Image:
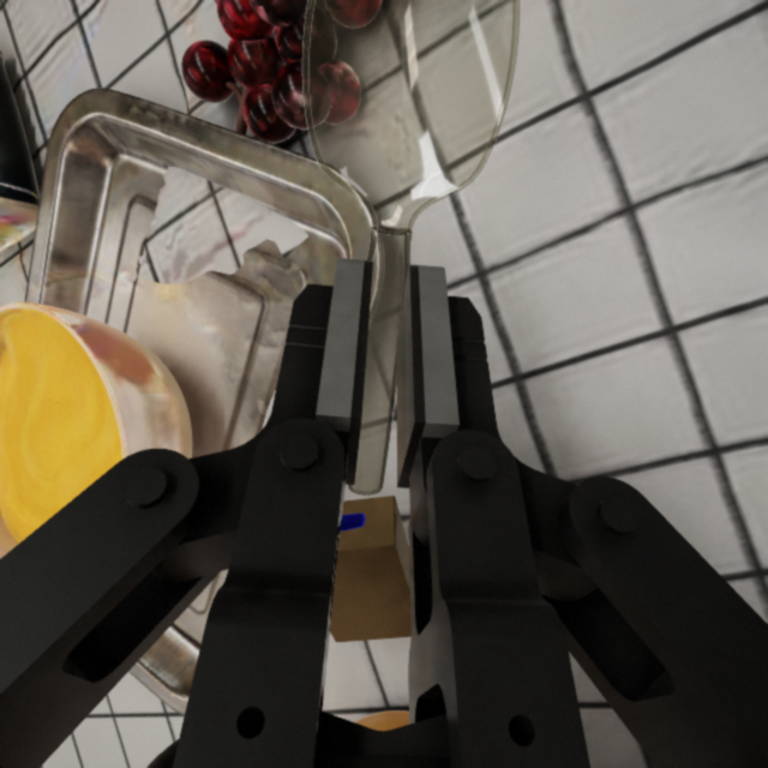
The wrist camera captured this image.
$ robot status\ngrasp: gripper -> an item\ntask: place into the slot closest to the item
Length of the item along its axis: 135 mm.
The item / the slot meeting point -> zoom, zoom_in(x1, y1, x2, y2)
zoom_in(270, 380, 450, 560)
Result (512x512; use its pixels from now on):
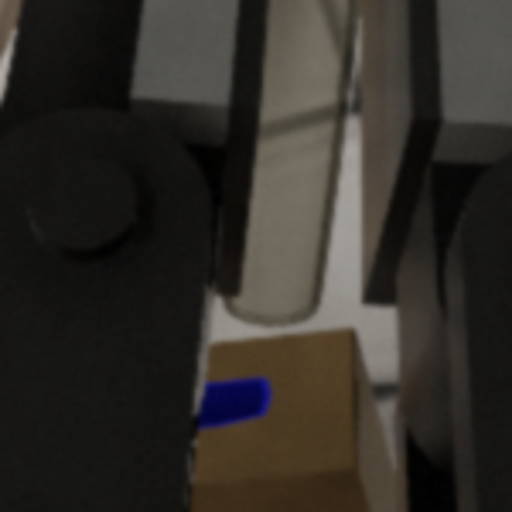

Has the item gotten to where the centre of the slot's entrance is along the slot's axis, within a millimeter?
yes

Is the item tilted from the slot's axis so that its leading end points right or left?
left

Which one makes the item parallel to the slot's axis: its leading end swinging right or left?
right

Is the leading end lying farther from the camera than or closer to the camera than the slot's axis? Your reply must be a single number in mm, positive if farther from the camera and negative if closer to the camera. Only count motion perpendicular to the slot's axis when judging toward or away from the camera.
5.5
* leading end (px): [269, 325]

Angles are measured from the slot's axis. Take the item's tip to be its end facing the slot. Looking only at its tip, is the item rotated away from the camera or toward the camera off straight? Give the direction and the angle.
Away from the camera, 8°

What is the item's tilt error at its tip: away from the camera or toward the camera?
The tip is off by 8° away from the camera.
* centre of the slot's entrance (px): [198, 406]
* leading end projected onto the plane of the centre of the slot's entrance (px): [270, 329]
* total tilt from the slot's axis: 15°
